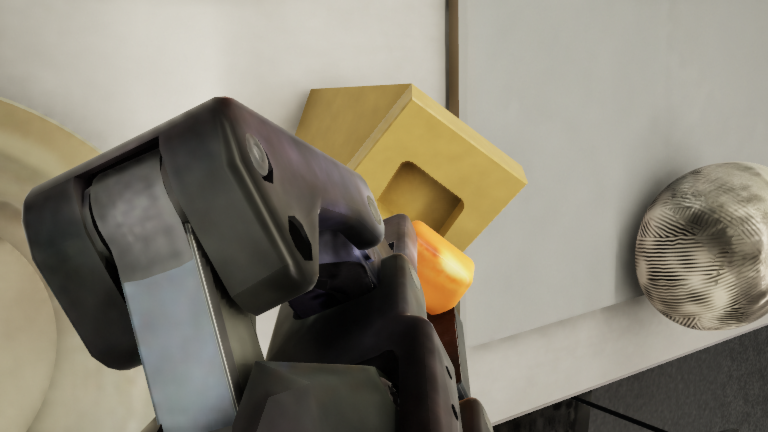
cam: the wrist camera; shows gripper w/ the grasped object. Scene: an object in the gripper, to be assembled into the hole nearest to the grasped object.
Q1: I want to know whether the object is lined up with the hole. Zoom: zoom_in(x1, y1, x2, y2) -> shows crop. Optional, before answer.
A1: zoom_in(300, 110, 530, 340)
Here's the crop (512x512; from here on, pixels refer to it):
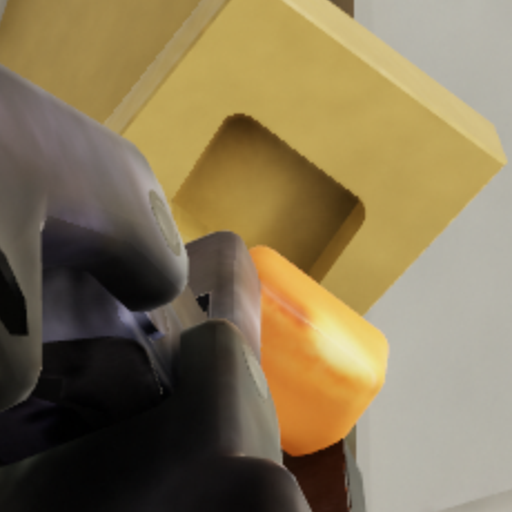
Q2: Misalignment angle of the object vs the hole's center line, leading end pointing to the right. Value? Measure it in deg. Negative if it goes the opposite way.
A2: 4
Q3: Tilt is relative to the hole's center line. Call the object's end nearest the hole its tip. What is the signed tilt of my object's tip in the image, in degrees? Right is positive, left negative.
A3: 4°
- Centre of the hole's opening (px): (267, 212)
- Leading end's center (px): (291, 330)
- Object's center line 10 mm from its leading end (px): (287, 373)
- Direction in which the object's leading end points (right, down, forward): [0.11, -0.43, 0.90]
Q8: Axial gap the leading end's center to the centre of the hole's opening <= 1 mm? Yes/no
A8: No
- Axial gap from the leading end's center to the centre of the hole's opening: 32.6 mm
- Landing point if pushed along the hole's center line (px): (284, 212)
